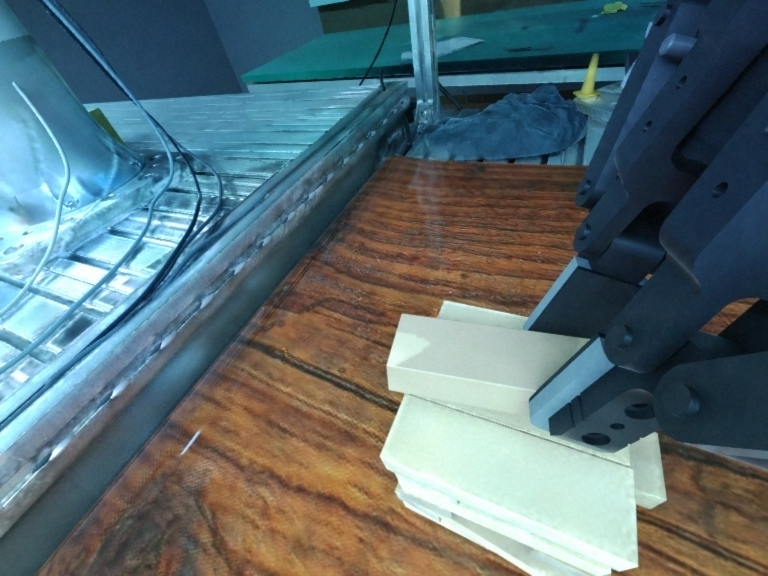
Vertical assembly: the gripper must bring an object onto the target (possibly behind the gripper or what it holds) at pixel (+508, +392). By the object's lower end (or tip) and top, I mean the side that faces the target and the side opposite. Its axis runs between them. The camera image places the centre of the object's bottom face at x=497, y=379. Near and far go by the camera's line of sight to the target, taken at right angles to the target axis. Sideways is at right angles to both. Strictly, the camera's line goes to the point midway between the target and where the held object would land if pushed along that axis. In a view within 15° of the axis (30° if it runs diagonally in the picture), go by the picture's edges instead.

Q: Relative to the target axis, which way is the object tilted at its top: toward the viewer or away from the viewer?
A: Away

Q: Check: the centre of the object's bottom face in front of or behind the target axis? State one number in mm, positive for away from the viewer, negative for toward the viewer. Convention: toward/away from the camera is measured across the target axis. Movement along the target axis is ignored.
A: 0

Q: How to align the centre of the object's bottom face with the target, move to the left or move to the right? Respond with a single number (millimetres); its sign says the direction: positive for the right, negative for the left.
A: +5

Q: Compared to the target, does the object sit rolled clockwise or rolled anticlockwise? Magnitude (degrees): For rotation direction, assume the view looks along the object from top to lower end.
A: 10° anticlockwise

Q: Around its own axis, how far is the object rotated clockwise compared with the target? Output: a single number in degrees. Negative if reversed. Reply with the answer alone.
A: -10

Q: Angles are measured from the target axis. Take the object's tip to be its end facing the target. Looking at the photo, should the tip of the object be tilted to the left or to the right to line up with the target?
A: To the right.

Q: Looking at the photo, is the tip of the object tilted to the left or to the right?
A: To the left.
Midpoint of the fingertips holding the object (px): x=564, y=370
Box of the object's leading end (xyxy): [388, 338, 623, 435]
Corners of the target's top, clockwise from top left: x=423, y=339, x=629, y=392, x=632, y=468, x=402, y=391
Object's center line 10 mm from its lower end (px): x=501, y=362
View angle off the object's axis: 36°
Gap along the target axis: 6 mm
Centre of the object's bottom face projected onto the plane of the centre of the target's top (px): x=495, y=388
